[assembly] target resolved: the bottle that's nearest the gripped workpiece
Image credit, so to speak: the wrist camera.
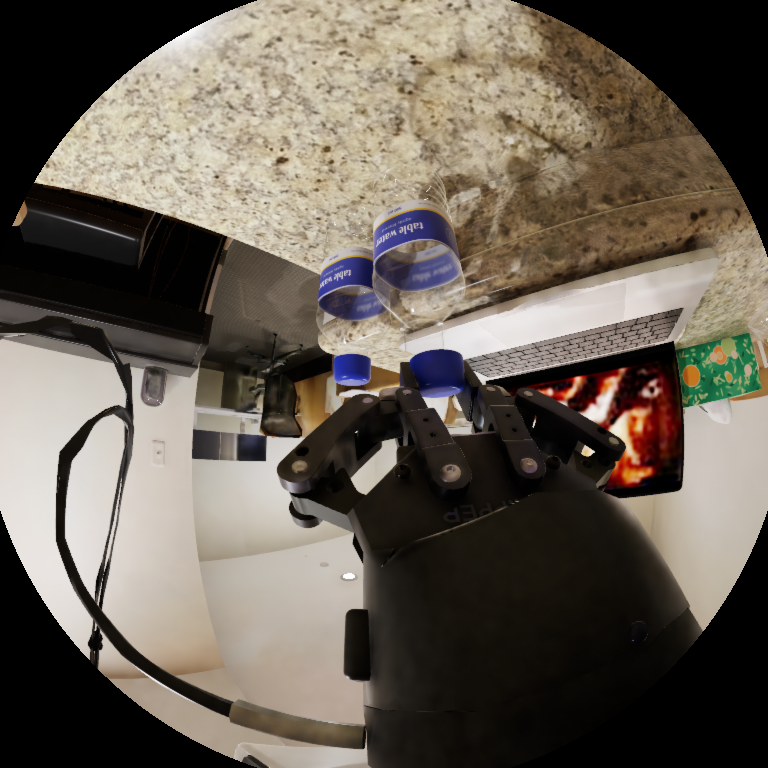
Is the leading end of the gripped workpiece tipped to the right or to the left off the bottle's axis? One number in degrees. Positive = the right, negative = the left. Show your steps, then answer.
Leading end at (436, 359)
20 mm back along its center line: (439, 392)
If it were straight, that would be at (438, 393)
The difference has a component of 0.8 px to the right
At about 1.76 px/mm, that's 0.8 / 1.76 = 0.5 mm
Its tail end leans asin(0.5 / 20) = 1° that way, so its leading end points to the left
Answer: -1

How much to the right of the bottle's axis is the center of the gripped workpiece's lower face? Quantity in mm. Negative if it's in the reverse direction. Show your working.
Leading end at (436, 359), bottle at (424, 350)
Gap along the axis ≈ 11.2 mm
Pushed straight on, it lands at (434, 341)
Its miss has a component of 10.8 px to the right
Scale that way ≈ 1.61 px/mm
Offset = 10.8 / 1.61 = 6.7 mm
Answer: 6.7

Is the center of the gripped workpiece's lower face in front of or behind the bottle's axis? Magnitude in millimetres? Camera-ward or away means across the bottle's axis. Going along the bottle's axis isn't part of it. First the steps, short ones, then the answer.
Leading end at (436, 359), bottle at (424, 350)
Gap along the axis ≈ 11.2 mm
Pushed straight on, it lands at (434, 341)
Its miss has a component of 7.7 px toward the viewer
Scale that way ≈ 0.55 px/mm
Offset = 7.7 / 0.55 = 14.0 mm
Answer: In front, 14.0 mm

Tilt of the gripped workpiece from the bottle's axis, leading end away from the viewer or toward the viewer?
Away
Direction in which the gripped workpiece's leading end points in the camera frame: [-0.02, -0.95, 0.30]
